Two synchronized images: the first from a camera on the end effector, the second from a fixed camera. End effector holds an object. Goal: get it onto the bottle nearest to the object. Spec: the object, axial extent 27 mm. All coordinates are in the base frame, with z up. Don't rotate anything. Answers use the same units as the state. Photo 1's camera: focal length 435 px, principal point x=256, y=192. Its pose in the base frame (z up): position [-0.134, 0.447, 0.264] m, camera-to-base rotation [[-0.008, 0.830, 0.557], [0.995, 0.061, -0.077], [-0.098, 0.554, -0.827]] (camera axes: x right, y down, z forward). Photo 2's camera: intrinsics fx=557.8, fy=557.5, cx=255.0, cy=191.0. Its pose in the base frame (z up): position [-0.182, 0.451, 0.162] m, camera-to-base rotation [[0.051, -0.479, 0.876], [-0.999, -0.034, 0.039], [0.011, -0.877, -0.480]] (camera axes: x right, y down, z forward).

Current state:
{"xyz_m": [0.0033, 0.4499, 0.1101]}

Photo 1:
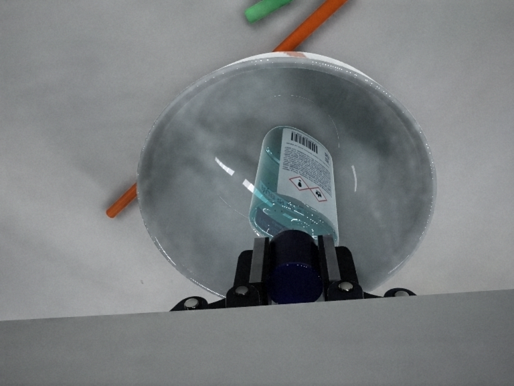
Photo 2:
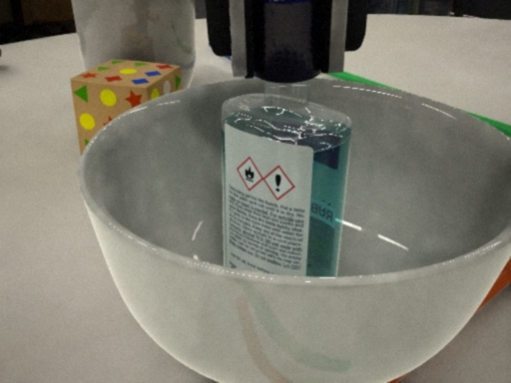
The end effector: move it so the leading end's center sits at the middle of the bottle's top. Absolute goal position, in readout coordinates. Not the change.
[0.0051, 0.4502, 0.0982]
